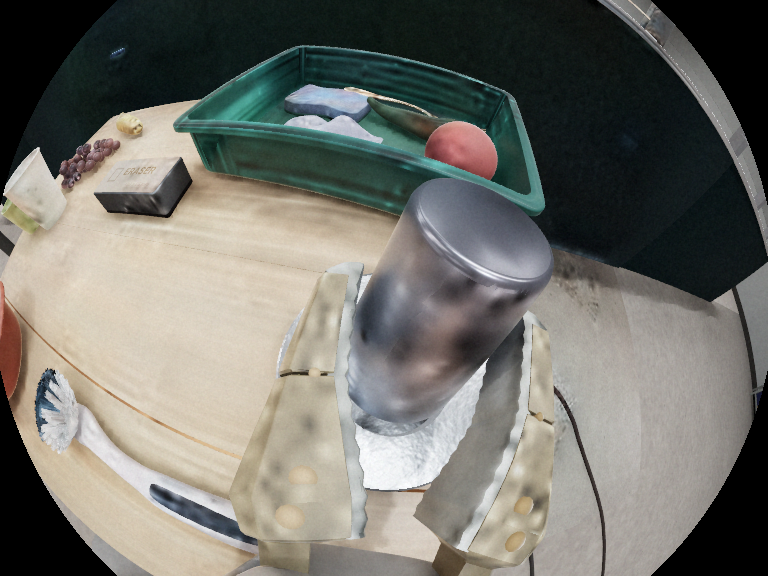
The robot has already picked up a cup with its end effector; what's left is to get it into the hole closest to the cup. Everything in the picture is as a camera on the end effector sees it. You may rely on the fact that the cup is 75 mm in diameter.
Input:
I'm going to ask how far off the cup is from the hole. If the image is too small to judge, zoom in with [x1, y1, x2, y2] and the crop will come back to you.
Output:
[260, 200, 580, 520]
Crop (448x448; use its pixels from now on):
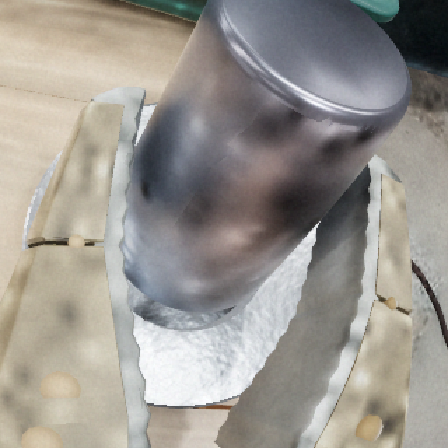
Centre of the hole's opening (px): (188, 247)
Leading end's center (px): (195, 224)
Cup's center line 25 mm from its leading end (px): (214, 198)
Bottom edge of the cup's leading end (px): (202, 313)
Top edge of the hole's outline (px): (187, 168)
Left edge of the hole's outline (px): (103, 245)
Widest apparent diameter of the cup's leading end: 177 px
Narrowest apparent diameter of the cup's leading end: 157 px
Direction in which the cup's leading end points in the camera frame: [-0.21, 0.60, 0.77]
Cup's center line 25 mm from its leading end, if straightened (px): (210, 211)
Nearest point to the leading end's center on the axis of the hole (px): (195, 243)
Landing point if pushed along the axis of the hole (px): (189, 230)
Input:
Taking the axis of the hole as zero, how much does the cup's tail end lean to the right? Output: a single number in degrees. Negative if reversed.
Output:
4
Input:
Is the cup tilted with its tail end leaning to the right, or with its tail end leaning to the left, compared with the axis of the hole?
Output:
Right
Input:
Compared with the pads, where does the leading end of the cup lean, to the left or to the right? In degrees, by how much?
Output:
Left, 2 degrees
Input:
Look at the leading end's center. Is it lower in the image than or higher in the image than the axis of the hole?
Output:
Higher
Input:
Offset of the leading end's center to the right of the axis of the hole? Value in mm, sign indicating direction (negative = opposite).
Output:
0.3
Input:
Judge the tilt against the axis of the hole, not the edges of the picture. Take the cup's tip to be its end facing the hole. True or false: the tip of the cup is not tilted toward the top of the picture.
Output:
True
